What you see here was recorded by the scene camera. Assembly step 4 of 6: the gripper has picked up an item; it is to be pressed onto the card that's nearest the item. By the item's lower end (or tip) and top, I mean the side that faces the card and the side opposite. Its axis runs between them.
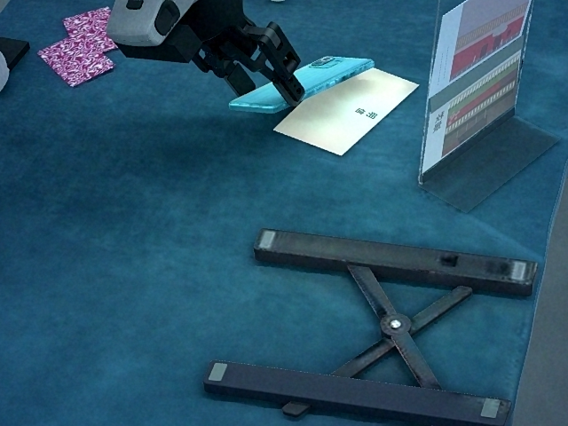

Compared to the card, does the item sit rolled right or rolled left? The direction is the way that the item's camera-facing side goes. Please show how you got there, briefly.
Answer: Across its lower end, its midline runs from [250, 112] to [352, 64]
Matched to the card, that would run from [255, 113] to [348, 63]
So it's rolled about 4° left
So: left

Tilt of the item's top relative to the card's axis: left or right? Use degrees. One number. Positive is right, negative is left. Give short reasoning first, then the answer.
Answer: Lower end at [303, 87]
10 mm back along its center line: [301, 78]
If it were straight, that would be at [302, 79]
The difference has a component of 0.9 px left
At about 0.96 px/mm, that's 0.9 / 0.96 = 0.9 mm
Its top leans asin(0.9 / 10) = 5° that way, so its lower end points right
So: -5

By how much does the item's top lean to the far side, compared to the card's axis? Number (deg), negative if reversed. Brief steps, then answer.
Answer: If it were straight, the item would be seen about 53° from end-on
It's seen about 74° from end-on
Its top leans 74 - 53 = 21° to the far side, so its lower end points to the near side
So: 21

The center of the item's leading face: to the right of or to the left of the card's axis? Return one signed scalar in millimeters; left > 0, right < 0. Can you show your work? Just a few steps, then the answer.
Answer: Lower end at [303, 87], card at [345, 105]
Gap along the axis ≈ 27.0 mm
Pushed straight on, it lands at [305, 107]
Its miss has a component of 40.3 px left
Scale that way ≈ 0.95 px/mm
Offset = 40.3 / 0.95 = 42.4 mm
So: 42.4
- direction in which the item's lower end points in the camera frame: [0.18, 0.92, 0.35]
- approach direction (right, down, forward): [0.08, 0.74, 0.67]
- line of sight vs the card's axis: 52 degrees
